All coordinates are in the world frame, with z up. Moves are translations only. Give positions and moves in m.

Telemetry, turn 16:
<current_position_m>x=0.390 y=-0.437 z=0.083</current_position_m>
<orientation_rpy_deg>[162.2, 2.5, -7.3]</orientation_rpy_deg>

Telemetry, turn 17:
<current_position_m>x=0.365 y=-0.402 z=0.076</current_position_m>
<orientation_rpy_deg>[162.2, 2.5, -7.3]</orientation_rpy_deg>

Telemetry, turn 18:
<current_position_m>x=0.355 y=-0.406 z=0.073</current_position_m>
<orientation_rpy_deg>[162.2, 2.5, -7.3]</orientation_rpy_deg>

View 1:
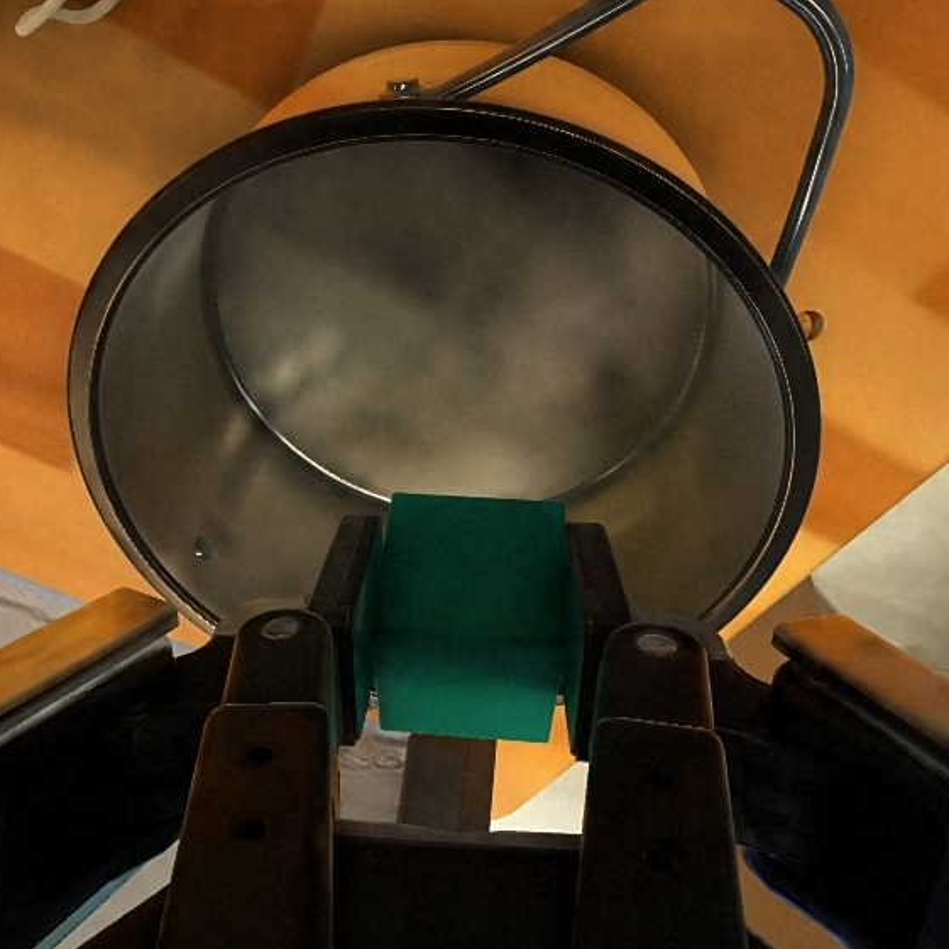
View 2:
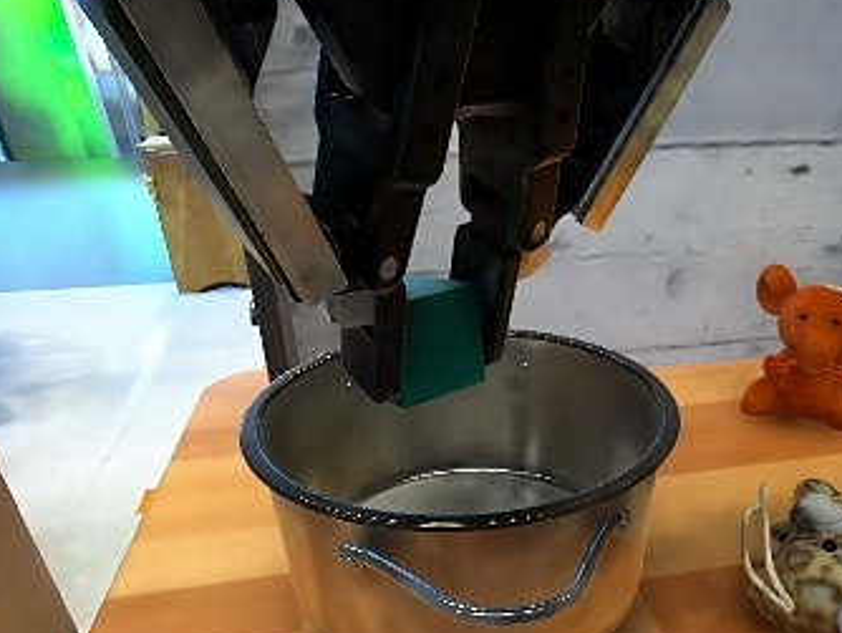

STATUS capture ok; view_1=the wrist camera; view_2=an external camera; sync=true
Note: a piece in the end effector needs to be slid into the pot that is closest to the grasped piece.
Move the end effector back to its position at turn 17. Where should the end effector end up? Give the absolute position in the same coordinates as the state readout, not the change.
x=0.365 y=-0.402 z=0.076
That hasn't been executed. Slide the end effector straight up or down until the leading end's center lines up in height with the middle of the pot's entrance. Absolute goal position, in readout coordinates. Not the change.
x=0.355 y=-0.406 z=0.069
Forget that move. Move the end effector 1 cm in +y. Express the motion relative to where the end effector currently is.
x=0.000 y=0.010 z=0.000
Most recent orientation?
[162.2, 2.5, -7.3]
